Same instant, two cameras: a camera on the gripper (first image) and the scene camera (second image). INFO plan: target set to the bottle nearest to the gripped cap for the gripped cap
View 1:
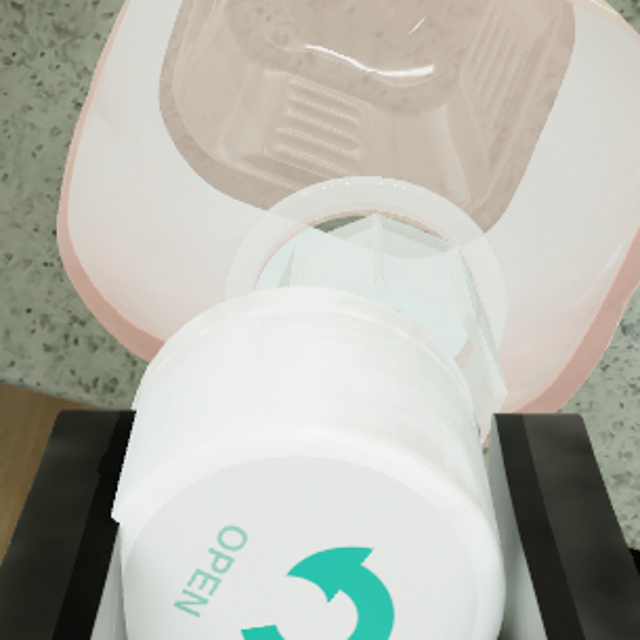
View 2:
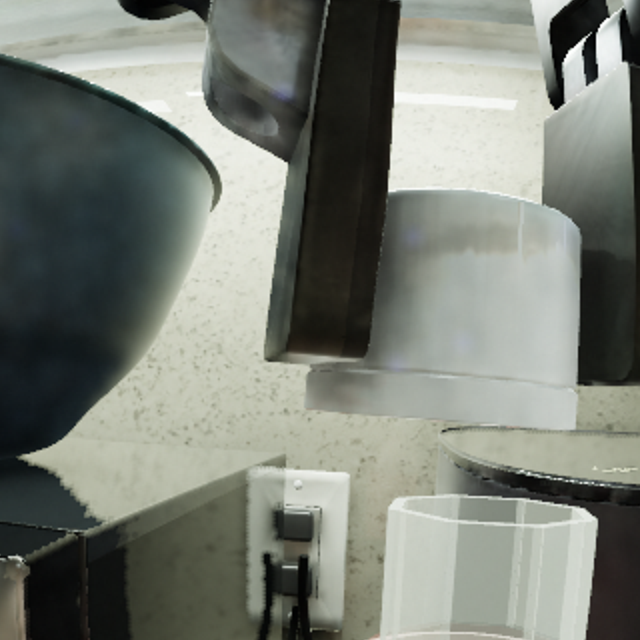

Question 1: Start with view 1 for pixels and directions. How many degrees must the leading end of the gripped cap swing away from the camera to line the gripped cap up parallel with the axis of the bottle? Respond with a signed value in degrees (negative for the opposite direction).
0.6

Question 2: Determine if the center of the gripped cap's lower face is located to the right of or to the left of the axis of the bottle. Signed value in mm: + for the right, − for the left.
-7

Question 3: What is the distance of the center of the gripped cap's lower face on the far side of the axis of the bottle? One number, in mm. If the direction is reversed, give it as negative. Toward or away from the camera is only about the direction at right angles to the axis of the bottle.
-1

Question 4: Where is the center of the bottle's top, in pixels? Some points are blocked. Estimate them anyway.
(379, 394)

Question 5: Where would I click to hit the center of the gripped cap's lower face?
(304, 438)

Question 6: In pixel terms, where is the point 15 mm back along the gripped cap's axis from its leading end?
(299, 539)

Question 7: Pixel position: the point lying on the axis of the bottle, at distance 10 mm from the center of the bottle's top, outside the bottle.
(381, 447)

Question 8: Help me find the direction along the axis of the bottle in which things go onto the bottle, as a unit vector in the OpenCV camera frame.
[0.01, -0.34, 0.94]

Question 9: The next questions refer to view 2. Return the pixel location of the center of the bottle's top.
(492, 509)

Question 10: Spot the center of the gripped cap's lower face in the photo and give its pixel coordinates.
(439, 420)

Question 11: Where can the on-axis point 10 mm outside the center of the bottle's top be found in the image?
(498, 423)

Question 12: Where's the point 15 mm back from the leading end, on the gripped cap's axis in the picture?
(448, 290)

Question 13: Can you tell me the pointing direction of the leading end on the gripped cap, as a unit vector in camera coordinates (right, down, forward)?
[-0.08, 1.00, 0.01]

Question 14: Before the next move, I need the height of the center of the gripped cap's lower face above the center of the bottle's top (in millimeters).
10

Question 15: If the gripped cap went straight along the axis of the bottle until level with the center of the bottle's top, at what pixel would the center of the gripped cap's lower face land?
(434, 507)

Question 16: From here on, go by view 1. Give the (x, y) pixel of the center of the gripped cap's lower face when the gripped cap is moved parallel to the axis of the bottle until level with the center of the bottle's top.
(309, 385)
